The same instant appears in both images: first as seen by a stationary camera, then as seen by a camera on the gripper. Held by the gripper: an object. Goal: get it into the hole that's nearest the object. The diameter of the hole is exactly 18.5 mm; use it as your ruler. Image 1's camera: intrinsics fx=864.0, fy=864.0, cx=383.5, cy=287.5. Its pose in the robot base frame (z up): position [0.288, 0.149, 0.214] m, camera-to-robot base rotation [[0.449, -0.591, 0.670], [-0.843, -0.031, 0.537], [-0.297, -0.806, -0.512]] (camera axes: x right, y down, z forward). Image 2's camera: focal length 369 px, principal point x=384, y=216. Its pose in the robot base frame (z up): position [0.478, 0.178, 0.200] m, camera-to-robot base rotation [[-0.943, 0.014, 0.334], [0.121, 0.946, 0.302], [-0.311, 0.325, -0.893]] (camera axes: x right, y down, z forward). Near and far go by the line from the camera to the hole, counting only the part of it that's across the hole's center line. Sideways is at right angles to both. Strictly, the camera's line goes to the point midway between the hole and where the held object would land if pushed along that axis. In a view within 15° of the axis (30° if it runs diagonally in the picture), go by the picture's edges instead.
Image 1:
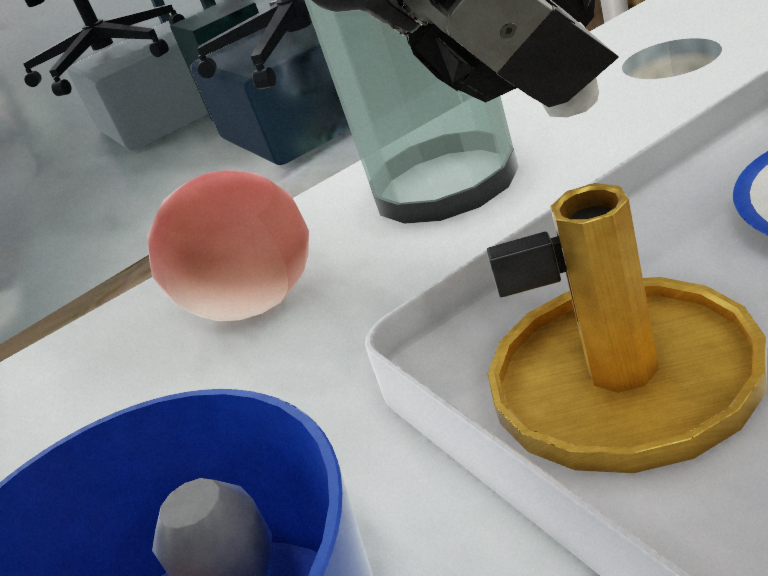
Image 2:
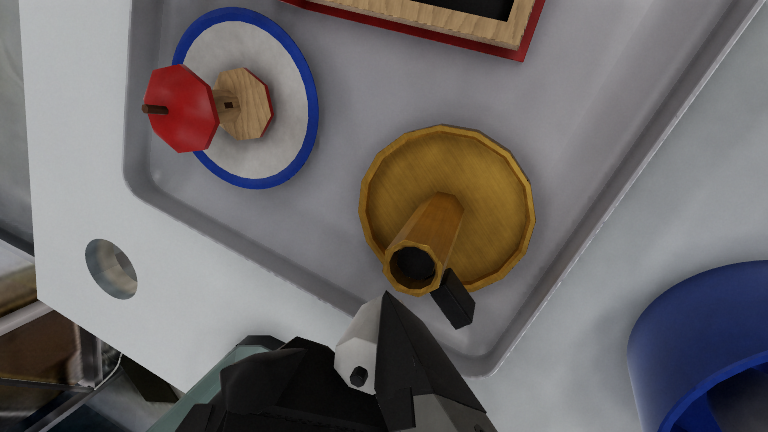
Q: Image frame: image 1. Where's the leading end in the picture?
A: x=571, y=106
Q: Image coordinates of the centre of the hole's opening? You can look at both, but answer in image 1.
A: x=588, y=202
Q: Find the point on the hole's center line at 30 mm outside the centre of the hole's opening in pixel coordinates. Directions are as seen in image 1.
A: x=570, y=115
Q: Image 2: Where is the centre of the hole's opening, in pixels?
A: x=411, y=269
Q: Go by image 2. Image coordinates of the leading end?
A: x=388, y=316
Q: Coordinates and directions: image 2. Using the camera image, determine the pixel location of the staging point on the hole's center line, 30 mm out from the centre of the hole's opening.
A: x=388, y=313
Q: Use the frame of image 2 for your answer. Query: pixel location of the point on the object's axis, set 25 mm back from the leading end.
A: x=359, y=375
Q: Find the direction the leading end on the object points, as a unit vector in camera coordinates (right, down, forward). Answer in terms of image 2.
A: [0.29, -0.32, 0.90]
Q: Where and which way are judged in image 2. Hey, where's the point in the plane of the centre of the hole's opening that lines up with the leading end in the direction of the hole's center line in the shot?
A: x=415, y=266
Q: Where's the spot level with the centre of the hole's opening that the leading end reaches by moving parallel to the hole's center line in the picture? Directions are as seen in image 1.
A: x=591, y=204
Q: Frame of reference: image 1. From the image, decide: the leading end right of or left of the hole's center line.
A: Right
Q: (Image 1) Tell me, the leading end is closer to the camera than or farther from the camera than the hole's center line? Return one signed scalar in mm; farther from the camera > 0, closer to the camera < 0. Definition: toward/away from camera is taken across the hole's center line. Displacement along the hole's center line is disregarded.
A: -2
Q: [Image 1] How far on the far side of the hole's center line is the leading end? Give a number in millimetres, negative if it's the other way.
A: -2
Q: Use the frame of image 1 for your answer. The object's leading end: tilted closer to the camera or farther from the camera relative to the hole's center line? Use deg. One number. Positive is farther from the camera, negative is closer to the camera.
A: 1
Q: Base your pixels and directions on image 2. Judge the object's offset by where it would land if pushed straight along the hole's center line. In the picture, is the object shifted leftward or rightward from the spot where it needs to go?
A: It's shifted rightward.
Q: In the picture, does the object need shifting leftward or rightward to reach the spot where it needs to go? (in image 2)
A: It needs shifting leftward.
